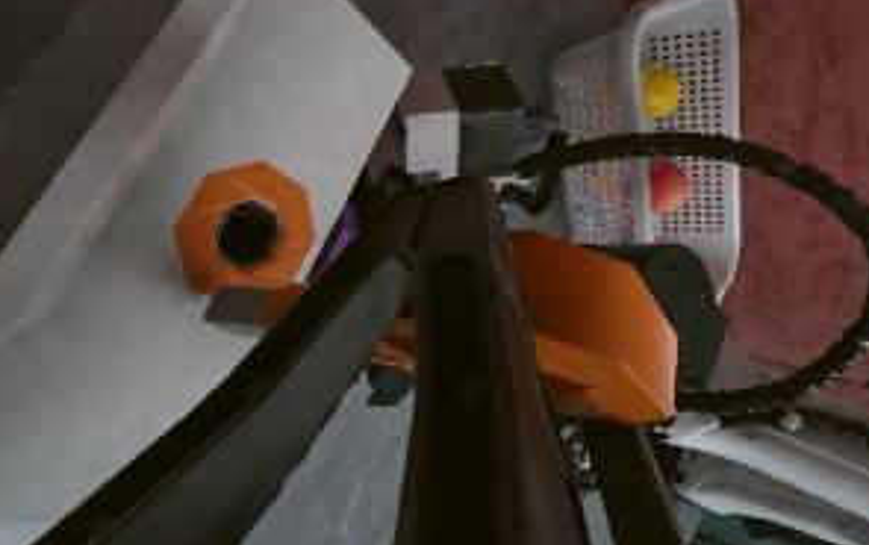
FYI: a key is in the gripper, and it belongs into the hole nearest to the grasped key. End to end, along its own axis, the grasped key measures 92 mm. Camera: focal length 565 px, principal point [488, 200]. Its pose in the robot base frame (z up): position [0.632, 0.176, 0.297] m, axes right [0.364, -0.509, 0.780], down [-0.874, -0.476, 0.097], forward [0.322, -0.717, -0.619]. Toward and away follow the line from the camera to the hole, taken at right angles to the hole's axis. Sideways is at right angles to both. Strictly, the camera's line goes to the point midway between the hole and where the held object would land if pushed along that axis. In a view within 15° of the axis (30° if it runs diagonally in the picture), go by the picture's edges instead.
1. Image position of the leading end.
[218, 309]
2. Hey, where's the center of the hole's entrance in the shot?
[251, 234]
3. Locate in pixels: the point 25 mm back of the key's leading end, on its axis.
[298, 316]
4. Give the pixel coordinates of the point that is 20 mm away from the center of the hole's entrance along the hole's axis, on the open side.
[301, 247]
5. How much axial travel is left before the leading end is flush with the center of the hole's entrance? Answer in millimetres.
5 mm
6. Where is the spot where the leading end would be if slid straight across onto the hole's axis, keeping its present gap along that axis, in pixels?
[263, 237]
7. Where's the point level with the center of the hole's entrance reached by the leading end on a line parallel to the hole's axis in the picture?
[207, 304]
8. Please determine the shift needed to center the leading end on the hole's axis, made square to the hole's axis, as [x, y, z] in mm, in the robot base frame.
[17.6, -1.2, 0.0]
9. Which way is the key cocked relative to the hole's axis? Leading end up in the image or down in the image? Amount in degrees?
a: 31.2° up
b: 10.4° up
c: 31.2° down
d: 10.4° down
d
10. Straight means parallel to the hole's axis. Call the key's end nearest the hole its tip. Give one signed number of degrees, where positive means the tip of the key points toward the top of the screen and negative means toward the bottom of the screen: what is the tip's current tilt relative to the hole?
-10.4
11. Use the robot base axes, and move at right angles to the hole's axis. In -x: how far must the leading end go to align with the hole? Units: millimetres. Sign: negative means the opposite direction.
-18
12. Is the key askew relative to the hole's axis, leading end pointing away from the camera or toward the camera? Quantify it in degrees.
3.5° toward
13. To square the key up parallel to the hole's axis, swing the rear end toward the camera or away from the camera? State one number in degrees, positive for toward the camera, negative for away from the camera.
3.5
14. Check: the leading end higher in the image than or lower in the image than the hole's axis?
Lower
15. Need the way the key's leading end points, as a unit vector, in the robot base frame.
[-0.19, 0.04, -0.98]
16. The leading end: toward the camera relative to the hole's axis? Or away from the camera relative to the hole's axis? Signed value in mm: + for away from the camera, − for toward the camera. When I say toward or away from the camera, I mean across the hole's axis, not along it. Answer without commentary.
-3
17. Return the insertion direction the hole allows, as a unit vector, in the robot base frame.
[0.00, 0.00, -1.00]
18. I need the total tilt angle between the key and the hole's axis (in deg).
11.0
